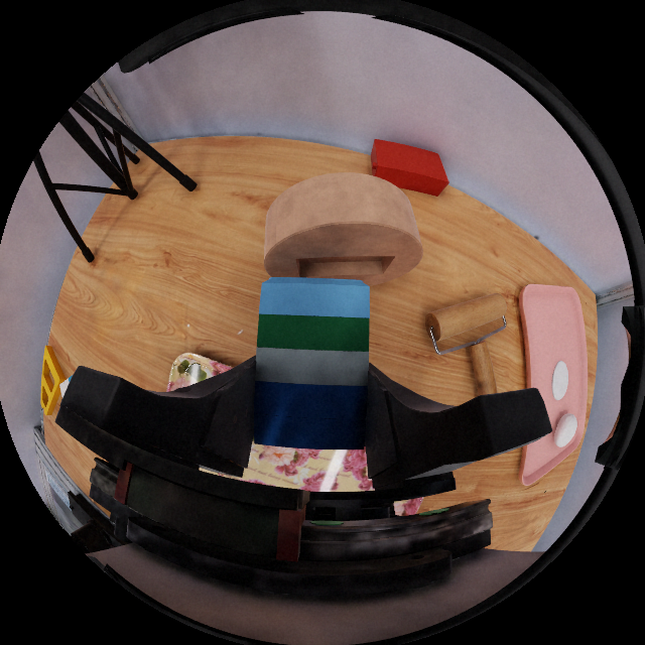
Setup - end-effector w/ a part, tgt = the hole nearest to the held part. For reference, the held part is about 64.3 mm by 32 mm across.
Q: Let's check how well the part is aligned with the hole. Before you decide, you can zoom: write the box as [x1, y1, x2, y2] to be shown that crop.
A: [170, 180, 510, 520]
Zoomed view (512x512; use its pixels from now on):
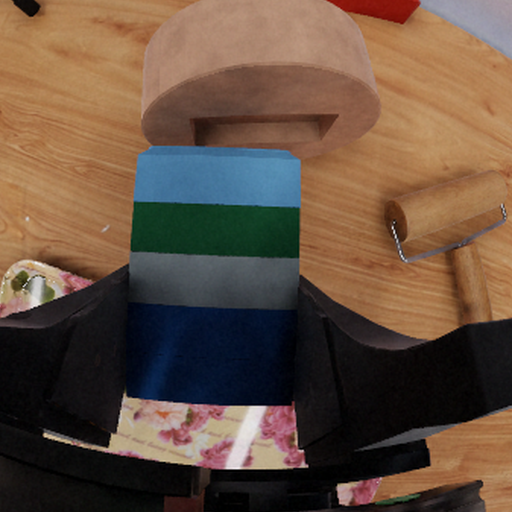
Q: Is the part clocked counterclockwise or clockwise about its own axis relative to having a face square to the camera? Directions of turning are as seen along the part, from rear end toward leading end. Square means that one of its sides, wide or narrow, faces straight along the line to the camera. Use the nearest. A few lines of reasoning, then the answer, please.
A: Across its leading end, its midline runs from [152, 155] to [287, 160]
Square to the camera, that would run from [152, 155] to [287, 161]
So it's rolled about 2° counterclockwise
Final answer: counterclockwise
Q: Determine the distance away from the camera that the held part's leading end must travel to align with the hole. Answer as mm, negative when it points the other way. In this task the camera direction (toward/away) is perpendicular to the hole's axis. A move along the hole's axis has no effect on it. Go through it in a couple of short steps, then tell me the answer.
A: Leading end at [219, 157], hole at [262, 130]
Gap along the axis ≈ 14.7 mm
Pushed straight in, it lands at [218, 126]
Its miss has a component of 6.5 px towards the camera
Scale that way ≈ 0.86 px/mm
Offset = 6.5 / 0.86 = 7.6 mm
Final answer: +7.6
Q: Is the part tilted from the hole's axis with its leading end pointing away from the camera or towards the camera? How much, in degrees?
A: away, 1 degree
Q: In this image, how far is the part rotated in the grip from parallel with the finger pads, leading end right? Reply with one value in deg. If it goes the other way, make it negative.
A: 0
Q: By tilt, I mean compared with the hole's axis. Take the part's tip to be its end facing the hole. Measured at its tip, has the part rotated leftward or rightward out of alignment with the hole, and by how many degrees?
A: Rightward, 5°
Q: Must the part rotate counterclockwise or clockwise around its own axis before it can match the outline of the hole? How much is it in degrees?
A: clockwise, 1 degree
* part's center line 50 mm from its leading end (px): [214, 273]
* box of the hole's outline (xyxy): [188, 114, 339, 146]
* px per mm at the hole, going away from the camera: 0.8
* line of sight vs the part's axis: 71 degrees
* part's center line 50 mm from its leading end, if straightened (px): [226, 273]
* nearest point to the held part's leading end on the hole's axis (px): [265, 159]
